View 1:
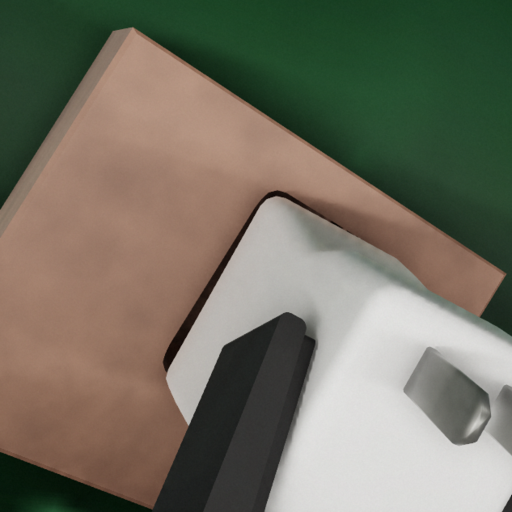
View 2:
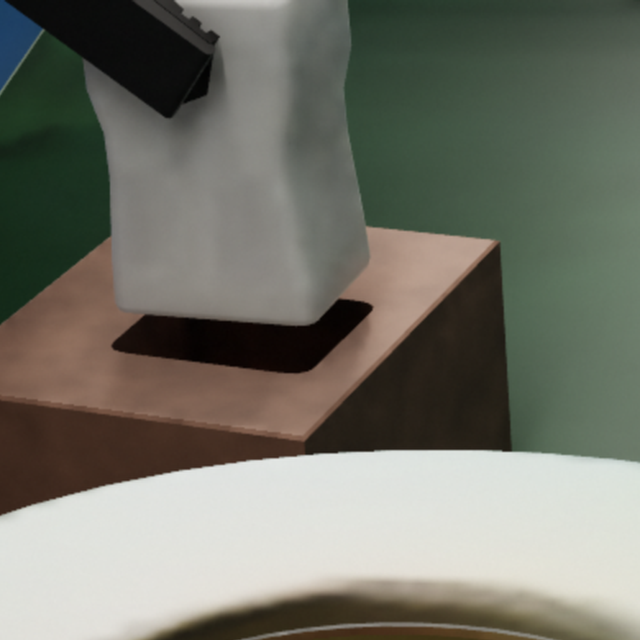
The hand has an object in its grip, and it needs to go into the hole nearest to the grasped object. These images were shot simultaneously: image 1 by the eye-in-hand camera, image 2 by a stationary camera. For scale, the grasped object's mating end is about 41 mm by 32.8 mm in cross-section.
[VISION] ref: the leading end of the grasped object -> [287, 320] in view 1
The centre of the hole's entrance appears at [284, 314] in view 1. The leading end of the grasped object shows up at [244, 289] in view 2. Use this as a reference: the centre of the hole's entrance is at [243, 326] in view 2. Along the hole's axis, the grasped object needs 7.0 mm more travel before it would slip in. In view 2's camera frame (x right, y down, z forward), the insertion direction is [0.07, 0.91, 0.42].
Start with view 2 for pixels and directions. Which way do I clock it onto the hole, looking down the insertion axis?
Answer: Clockwise
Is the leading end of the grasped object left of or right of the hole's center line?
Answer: Right
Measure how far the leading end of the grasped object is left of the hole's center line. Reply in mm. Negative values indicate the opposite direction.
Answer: -1.0
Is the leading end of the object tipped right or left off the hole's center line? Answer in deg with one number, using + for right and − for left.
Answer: +0.9
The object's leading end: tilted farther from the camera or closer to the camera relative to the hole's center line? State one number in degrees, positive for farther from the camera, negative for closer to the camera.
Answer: -0.8
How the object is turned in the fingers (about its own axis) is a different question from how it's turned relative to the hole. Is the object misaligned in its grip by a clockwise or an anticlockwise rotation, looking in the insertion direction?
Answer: Anticlockwise
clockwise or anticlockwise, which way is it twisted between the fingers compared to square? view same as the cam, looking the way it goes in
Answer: anticlockwise
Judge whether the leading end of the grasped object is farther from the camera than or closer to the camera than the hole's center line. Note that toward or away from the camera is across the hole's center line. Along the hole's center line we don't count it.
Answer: Farther
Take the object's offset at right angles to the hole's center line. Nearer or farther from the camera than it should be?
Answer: farther
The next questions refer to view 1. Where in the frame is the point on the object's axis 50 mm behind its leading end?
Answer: [374, 431]
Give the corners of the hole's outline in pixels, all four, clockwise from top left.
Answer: [270, 182], [403, 265], [298, 435], [154, 368]
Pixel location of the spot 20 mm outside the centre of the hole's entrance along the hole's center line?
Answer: [313, 346]
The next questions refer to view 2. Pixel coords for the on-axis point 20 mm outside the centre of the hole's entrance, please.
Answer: [233, 228]
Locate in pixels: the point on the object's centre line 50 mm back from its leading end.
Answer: [216, 36]
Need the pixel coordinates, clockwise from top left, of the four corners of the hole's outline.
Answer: [103, 350], [184, 280], [380, 303], [305, 376]
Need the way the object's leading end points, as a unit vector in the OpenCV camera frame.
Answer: [0.08, 0.91, 0.41]
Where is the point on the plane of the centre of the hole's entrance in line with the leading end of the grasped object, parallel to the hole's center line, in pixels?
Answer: [247, 323]
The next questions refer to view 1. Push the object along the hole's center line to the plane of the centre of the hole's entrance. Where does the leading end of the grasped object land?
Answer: [278, 309]
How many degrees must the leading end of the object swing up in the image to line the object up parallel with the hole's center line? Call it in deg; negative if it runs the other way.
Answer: -0.8
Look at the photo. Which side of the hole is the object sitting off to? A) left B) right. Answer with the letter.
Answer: A
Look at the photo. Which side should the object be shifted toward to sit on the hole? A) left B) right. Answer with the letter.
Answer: B
